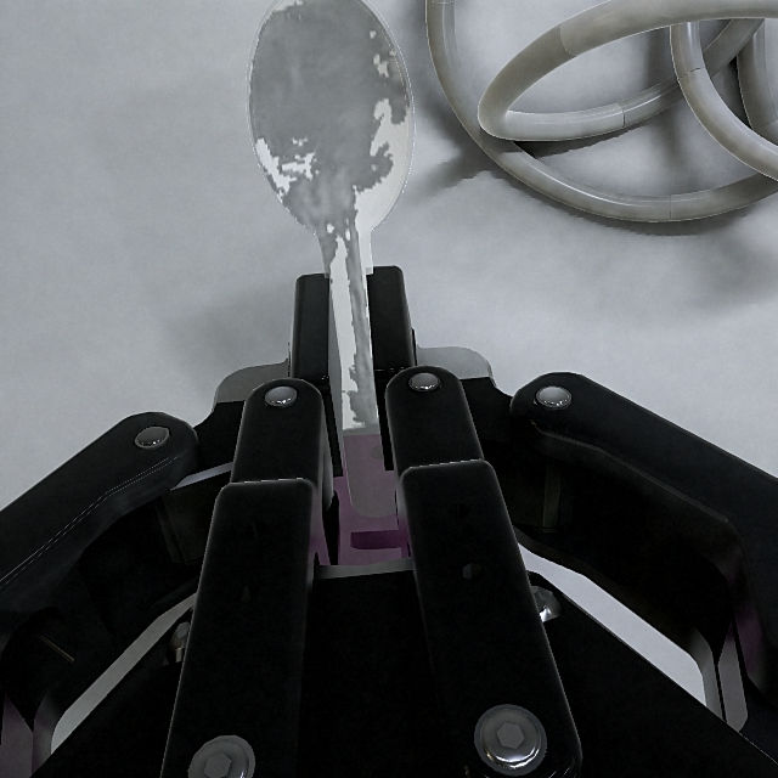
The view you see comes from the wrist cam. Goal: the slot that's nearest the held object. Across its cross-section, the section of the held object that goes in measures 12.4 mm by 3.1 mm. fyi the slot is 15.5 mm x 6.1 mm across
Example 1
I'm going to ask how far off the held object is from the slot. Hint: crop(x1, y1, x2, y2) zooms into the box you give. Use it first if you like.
crop(250, 340, 510, 600)
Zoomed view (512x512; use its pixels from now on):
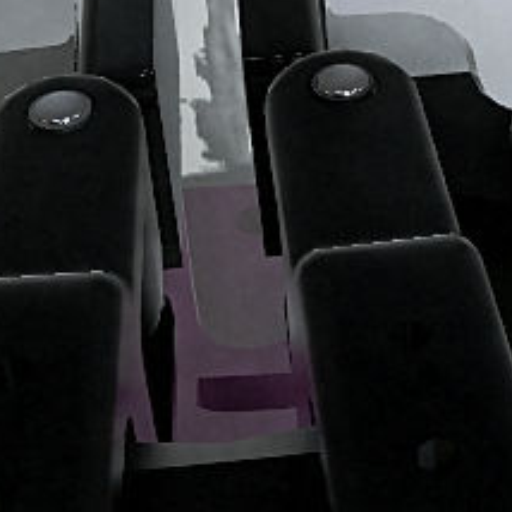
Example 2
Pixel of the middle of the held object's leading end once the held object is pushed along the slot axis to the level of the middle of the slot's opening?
(254, 379)
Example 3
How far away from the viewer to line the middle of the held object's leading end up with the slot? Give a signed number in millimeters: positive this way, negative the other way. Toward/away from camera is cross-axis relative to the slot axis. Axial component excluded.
-2
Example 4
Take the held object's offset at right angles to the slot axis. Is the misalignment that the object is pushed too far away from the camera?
Yes
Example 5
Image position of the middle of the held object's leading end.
(250, 343)
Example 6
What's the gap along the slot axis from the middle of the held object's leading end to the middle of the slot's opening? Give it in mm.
7 mm
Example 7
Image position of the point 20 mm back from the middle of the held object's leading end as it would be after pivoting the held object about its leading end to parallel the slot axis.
(237, 225)
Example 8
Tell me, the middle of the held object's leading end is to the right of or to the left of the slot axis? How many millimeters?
0 mm
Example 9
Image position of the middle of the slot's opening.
(257, 392)
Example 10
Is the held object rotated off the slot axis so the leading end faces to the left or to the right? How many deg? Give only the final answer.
0°
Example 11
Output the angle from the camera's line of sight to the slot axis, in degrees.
42°
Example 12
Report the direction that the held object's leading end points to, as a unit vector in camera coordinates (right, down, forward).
[0.07, 0.78, 0.62]
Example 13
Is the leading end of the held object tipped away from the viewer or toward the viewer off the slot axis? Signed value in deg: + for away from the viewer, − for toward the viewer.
1
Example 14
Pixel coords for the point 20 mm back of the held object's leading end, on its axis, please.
(237, 227)
